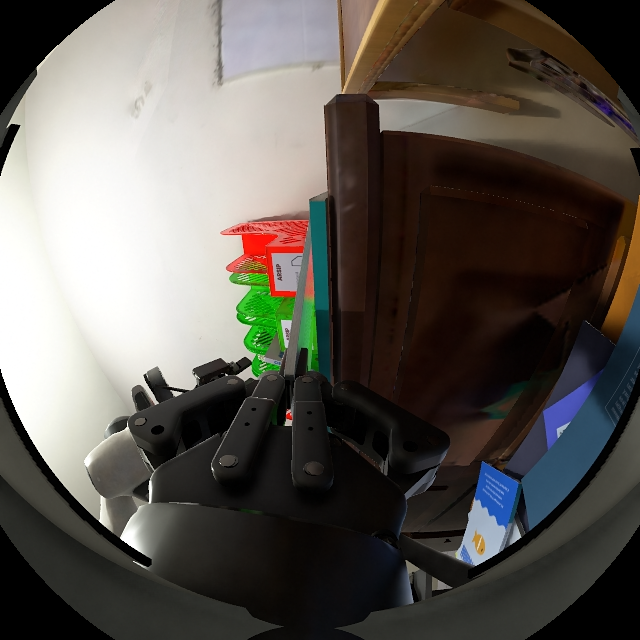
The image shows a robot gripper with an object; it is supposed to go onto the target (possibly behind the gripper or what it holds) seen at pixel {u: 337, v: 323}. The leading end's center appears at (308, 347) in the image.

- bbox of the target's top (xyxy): [308, 183, 345, 471]
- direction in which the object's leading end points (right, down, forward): [1.00, 0.06, -0.01]
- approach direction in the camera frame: [0.98, 0.06, -0.17]
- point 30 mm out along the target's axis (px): (308, 321)
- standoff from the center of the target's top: 0.0261 m

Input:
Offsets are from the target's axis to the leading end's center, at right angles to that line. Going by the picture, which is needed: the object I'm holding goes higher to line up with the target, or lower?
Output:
higher

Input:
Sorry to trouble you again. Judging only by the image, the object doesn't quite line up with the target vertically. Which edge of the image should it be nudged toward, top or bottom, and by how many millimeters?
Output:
Top, 27.5 mm

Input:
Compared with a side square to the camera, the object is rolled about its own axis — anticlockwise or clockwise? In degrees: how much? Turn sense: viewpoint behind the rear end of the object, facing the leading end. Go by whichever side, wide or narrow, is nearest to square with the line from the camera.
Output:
33° anticlockwise

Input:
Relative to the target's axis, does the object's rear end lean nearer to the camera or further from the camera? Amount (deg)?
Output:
10° nearer

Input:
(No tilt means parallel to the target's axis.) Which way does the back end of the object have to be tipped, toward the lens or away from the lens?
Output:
Away from the lens

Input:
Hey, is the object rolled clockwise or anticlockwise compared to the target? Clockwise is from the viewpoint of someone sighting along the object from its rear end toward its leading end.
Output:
clockwise
